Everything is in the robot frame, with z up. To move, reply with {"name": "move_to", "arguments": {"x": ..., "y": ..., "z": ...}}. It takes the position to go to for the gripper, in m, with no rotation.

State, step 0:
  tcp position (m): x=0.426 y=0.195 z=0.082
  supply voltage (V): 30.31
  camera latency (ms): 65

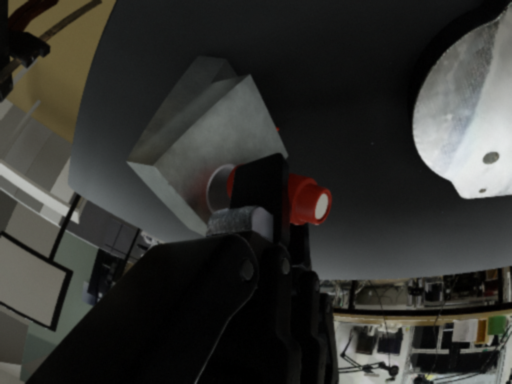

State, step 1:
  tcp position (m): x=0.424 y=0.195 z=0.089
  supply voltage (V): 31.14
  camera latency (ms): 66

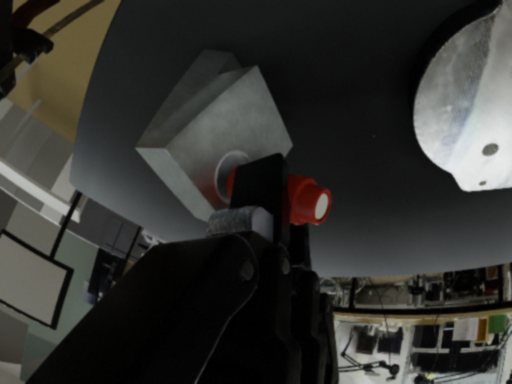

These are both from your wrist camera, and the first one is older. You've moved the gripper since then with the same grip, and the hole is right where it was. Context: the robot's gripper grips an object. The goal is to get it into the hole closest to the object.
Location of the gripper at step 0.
x=0.426 y=0.195 z=0.082

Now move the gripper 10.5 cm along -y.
{"name": "move_to", "arguments": {"x": 0.424, "y": 0.090, "z": 0.089}}
